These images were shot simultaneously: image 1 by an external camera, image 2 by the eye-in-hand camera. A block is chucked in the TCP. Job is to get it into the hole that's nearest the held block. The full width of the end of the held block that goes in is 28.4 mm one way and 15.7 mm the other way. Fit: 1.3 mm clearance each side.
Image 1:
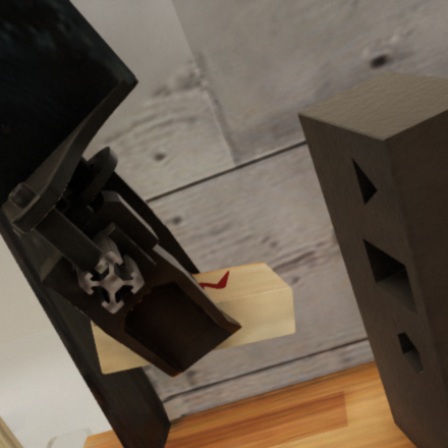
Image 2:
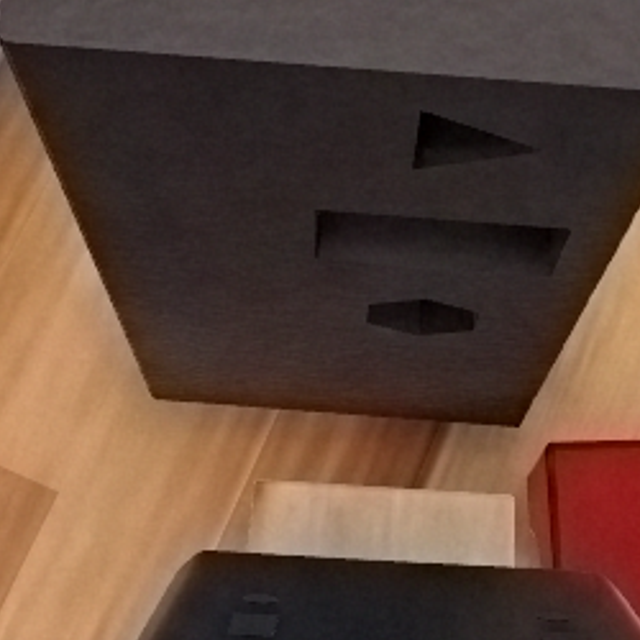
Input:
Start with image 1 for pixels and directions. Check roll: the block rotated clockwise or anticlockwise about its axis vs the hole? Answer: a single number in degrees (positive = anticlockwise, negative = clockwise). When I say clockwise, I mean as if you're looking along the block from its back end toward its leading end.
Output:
0.8

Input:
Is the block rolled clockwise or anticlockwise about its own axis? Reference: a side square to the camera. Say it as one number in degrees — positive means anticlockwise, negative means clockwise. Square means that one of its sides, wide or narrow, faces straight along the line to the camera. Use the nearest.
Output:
-21.9

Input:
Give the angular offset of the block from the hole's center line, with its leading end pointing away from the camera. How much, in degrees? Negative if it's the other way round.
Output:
7.9

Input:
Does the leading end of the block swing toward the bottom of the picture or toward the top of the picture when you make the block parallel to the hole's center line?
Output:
up

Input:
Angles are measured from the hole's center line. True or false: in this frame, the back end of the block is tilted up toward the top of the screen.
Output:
True
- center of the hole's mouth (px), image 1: (389, 275)
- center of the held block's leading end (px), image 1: (280, 295)
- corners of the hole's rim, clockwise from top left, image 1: (362, 238), (405, 265), (418, 316), (375, 284)
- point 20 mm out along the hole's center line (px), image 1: (335, 302)
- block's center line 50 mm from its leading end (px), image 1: (126, 323)
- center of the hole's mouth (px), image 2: (437, 244)
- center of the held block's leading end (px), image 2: (381, 512)
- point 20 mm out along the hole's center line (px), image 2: (428, 400)
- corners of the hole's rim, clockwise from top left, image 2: (314, 209), (572, 229), (550, 276), (314, 258)
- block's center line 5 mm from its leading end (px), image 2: (379, 553)
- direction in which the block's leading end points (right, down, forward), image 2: [0.06, -0.80, 0.60]
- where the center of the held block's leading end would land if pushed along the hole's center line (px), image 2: (401, 218)
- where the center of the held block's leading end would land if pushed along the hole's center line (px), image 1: (376, 248)
